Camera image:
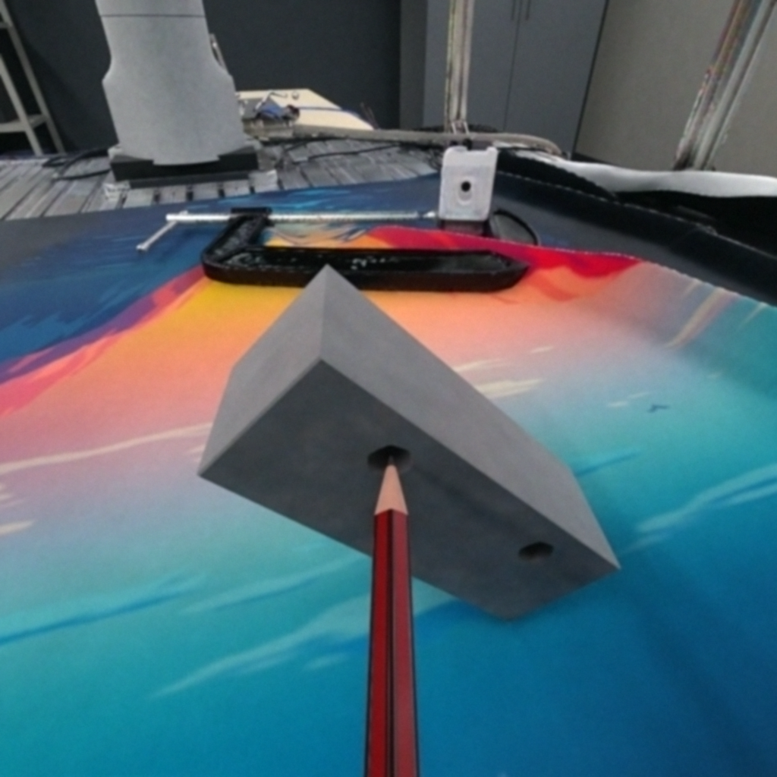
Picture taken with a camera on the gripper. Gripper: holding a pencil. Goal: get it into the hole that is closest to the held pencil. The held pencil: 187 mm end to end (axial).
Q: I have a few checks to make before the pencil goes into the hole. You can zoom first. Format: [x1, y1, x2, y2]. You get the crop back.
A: [280, 400, 520, 640]
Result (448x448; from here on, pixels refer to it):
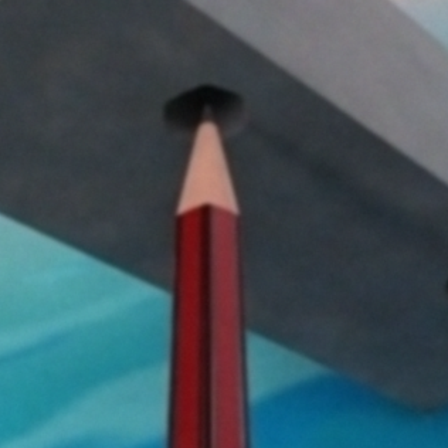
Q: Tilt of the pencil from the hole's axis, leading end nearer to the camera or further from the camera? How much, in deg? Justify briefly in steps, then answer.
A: Leading end at (207, 105)
30 mm back along its center line: (208, 322)
If it were straight, that would be at (232, 342)
The difference has a component of 19.9 px nearer to the camera
At about 5.66 px/mm, that's 19.9 / 5.66 = 3.5 mm
Its tail end leans asin(3.5 / 30) = 7° that way, so its leading end points further from the camera
Answer: 7° further
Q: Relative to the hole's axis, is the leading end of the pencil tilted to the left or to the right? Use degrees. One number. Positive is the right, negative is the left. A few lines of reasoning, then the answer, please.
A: Leading end at (207, 105)
30 mm back along its center line: (208, 322)
If it were straight, that would be at (232, 342)
The difference has a component of 21.9 px to the left
At about 10.85 px/mm, that's 21.9 / 10.85 = 2.0 mm
Its tail end leans asin(2.0 / 30) = 4° that way, so its leading end points to the right
Answer: 4
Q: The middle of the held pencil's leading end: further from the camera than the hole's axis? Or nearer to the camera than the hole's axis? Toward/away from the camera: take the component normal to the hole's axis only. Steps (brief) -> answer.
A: Leading end at (207, 105), hole at (205, 116)
Gap along the axis ≈ 2.1 mm
Pushed straight in, it lands at (206, 93)
Its miss has a component of 22.8 px nearer to the camera
Scale that way ≈ 5.54 px/mm
Offset = 22.8 / 5.54 = 4.1 mm
Answer: nearer
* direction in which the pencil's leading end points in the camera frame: [0.00, -0.53, 0.85]
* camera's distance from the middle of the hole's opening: 10.8 cm
